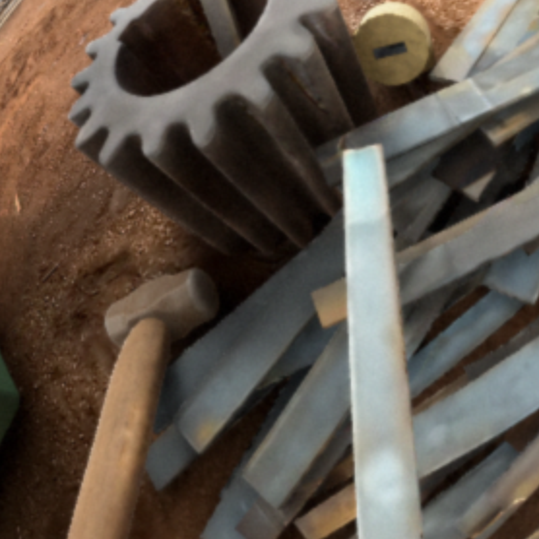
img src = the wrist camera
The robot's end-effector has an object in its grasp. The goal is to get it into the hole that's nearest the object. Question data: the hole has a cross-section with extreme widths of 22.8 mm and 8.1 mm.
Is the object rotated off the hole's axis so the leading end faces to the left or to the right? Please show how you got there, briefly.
Leading end at (362,151)
50 mm back along its center line: (369,234)
If it were straight, that would be at (344,218)
The difference has a component of 29.1 px to the right
At about 2.43 px/mm, that's 29.1 / 2.43 = 12.0 mm
Its back end leans asin(12.0 / 50) = 14° that way, so its leading end points to the left
Answer: Left

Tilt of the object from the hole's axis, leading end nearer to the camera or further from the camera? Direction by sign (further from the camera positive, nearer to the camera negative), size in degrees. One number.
-8

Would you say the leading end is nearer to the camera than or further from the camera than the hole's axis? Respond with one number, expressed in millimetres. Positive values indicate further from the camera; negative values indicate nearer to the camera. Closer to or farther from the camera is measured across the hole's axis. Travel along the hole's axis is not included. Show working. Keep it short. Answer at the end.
Leading end at (362,151), hole at (389,50)
Gap along the axis ≈ 127.6 mm
Pushed straight in, it lands at (389,57)
Its miss has a component of 7.1 px further from the camera
Scale that way ≈ 1.26 px/mm
Offset = 7.1 / 1.26 = 5.6 mm
Answer: 5.6

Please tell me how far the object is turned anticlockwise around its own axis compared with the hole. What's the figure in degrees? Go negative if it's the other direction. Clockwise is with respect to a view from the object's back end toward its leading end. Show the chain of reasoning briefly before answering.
Across its leading end, its midline runs from (343,154) to (382,147)
Matched to the hole, that would run from (344,156) to (381,145)
So it's rolled about 8° clockwise
Answer: -8
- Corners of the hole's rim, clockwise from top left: (373,49), (403,41), (406,51), (376,59)
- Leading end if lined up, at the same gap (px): (363,141)
